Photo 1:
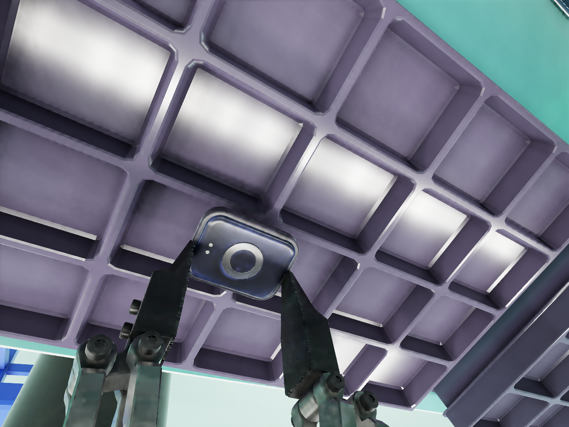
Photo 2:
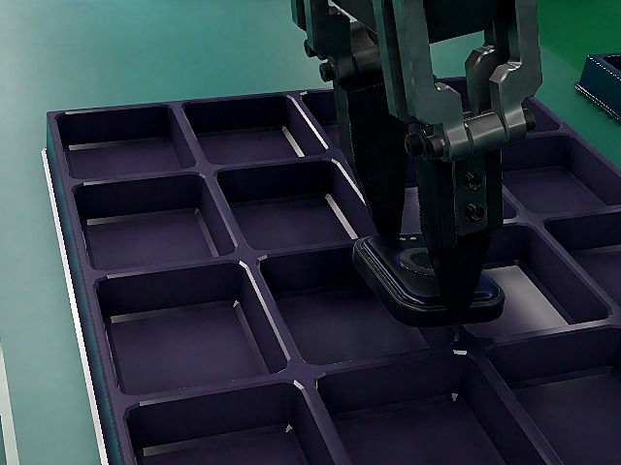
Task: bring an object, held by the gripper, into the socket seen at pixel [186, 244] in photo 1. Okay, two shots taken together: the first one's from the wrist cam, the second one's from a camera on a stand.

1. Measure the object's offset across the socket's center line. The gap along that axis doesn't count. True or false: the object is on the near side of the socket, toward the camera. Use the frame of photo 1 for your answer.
True
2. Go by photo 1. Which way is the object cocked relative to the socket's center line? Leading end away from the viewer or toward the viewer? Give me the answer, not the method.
away
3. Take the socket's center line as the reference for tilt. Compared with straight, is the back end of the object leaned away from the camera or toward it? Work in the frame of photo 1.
Toward the camera
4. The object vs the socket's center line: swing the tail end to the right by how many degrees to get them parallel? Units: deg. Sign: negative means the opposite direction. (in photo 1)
2
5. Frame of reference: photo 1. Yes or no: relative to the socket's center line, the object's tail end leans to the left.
yes
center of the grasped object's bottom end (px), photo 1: x=241, y=251
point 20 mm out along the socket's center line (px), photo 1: x=184, y=265
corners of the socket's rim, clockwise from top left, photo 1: x=141, y=175, x=265, y=223, x=221, y=298, x=103, y=265
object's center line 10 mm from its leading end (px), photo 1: x=242, y=260
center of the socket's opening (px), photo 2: x=352, y=296
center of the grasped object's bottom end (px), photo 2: x=424, y=288
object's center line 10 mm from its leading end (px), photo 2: x=428, y=262
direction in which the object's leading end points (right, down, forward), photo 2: [-0.10, 0.89, 0.44]
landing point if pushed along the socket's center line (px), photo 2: x=419, y=328
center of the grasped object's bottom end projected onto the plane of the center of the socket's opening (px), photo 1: x=238, y=234
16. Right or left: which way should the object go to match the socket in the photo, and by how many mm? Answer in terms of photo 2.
Left, 24.4 mm
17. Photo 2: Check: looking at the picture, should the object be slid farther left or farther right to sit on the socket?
Farther left
